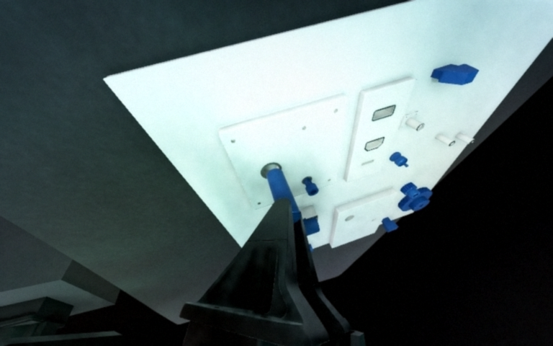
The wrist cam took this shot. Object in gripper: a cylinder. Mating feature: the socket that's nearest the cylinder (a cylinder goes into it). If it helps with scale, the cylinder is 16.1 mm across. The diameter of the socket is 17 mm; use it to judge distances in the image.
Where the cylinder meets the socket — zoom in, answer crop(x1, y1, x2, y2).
crop(220, 140, 320, 240)
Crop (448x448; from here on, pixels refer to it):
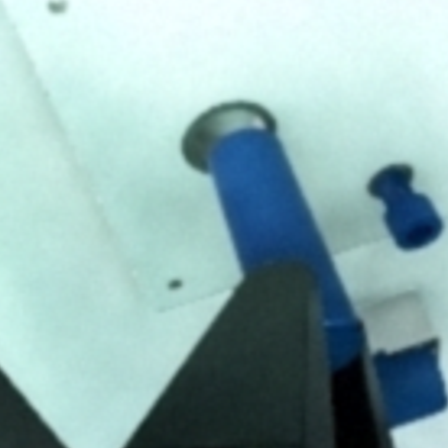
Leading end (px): (245, 155)
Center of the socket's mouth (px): (230, 139)
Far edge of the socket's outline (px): (239, 164)
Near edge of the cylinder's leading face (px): (235, 128)
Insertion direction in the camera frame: [-0.27, -0.66, 0.70]
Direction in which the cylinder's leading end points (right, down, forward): [-0.25, -0.65, 0.72]
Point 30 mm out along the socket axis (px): (267, 238)
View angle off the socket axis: 44.0 degrees
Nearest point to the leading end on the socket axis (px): (243, 175)
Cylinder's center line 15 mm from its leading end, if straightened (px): (265, 206)
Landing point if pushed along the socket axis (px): (231, 119)

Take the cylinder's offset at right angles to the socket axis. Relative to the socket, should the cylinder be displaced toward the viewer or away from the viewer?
Away from the viewer

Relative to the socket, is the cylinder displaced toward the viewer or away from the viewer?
Toward the viewer
